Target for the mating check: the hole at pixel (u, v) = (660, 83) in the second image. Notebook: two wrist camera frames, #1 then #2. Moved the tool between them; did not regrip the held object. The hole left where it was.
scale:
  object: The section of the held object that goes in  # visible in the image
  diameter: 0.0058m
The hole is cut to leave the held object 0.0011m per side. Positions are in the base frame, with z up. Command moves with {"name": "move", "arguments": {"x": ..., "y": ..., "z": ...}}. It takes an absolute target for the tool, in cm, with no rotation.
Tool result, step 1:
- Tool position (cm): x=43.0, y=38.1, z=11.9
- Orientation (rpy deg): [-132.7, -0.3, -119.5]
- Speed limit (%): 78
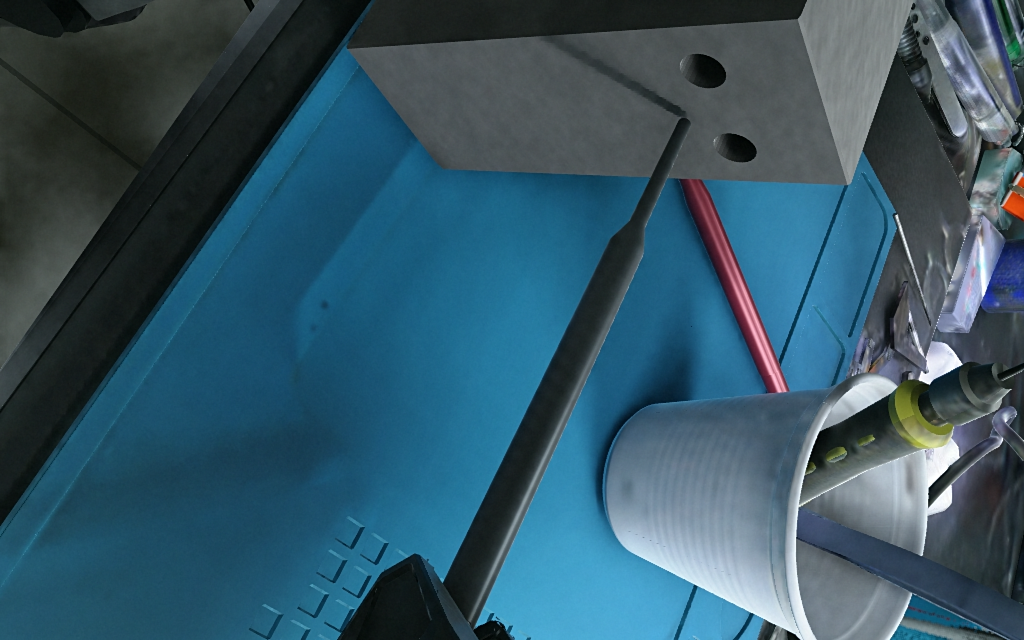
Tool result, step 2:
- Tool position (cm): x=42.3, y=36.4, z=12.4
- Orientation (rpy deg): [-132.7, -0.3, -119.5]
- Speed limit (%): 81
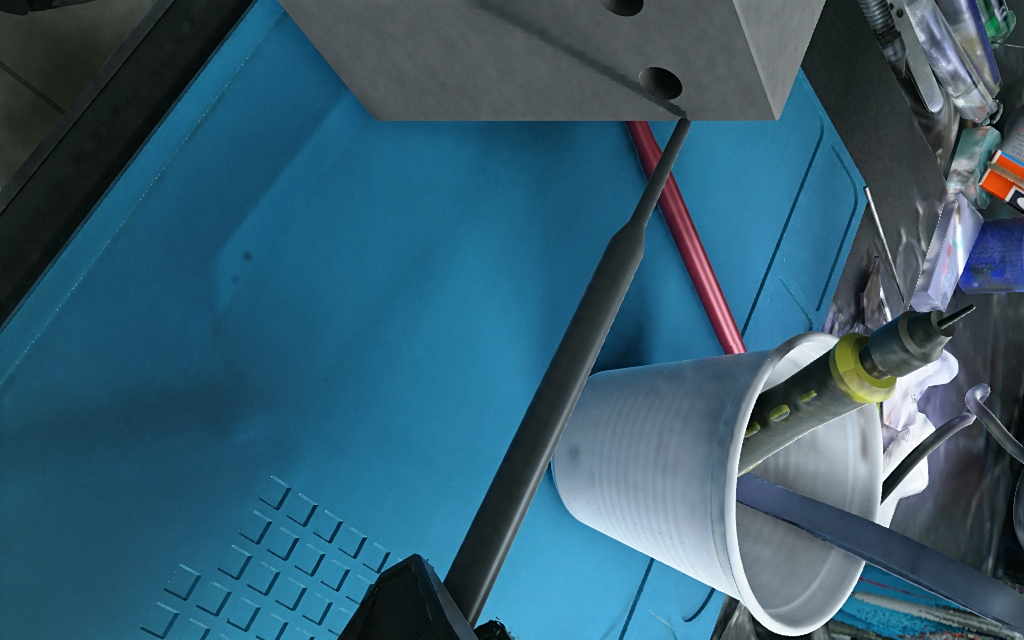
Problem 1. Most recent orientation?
[-132.7, -0.3, -119.5]
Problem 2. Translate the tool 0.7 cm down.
{"name": "move", "arguments": {"x": 42.3, "y": 36.4, "z": 11.7}}
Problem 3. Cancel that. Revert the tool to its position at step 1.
{"name": "move", "arguments": {"x": 43.0, "y": 38.1, "z": 11.9}}
